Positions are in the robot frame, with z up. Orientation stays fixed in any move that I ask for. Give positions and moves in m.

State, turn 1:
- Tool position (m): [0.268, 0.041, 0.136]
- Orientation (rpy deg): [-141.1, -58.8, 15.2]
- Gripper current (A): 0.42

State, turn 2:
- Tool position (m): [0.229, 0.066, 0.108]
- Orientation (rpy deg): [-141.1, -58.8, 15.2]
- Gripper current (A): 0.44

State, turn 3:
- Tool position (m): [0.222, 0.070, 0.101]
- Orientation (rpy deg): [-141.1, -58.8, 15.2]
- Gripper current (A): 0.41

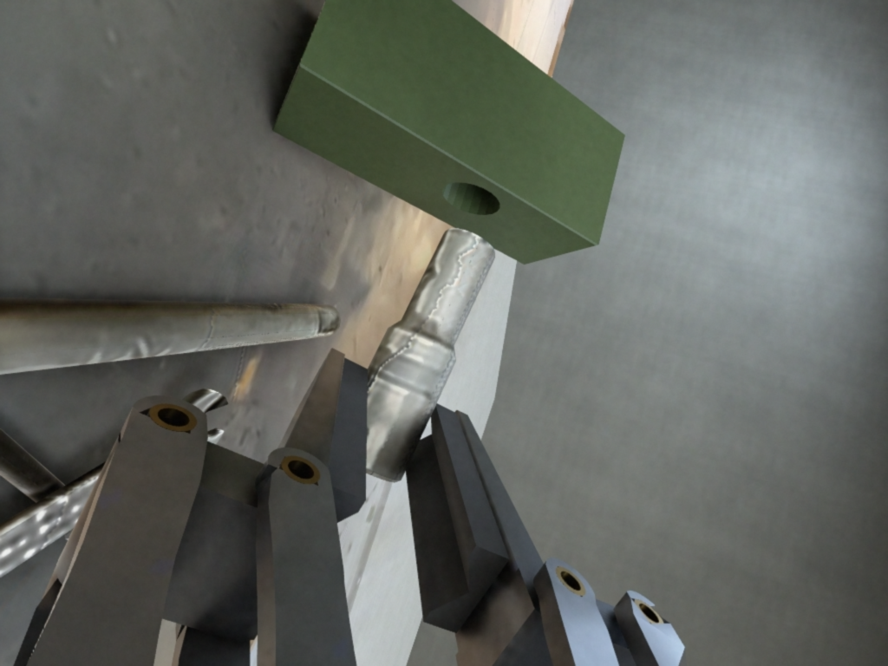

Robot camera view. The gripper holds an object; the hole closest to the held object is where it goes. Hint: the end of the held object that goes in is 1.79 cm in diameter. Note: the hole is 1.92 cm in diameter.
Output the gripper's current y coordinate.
0.070
